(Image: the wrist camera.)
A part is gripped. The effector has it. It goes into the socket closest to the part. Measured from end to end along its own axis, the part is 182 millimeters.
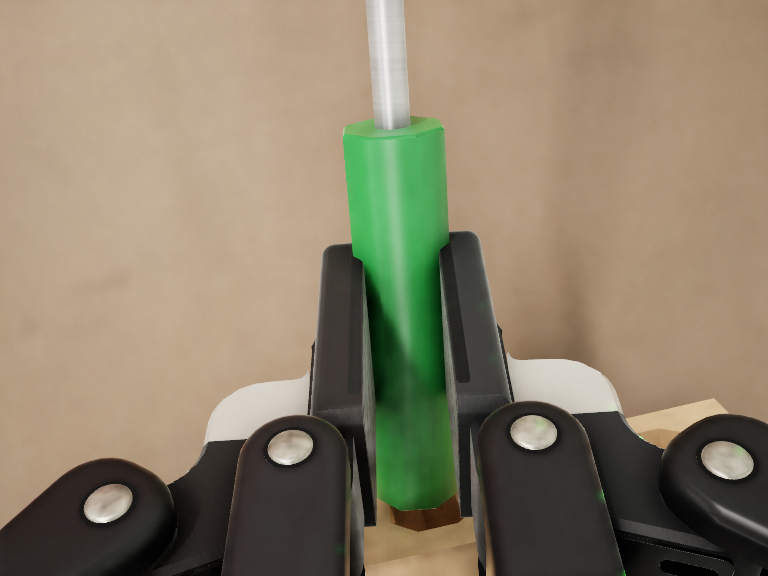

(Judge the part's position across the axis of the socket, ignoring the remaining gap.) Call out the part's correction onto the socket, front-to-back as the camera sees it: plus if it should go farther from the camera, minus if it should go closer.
-3.2 mm
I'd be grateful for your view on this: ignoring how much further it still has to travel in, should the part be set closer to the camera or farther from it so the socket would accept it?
closer
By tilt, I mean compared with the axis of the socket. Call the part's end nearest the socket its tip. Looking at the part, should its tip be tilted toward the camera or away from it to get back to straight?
toward
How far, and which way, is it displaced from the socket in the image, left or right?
2.3 mm left
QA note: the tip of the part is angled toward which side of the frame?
Left
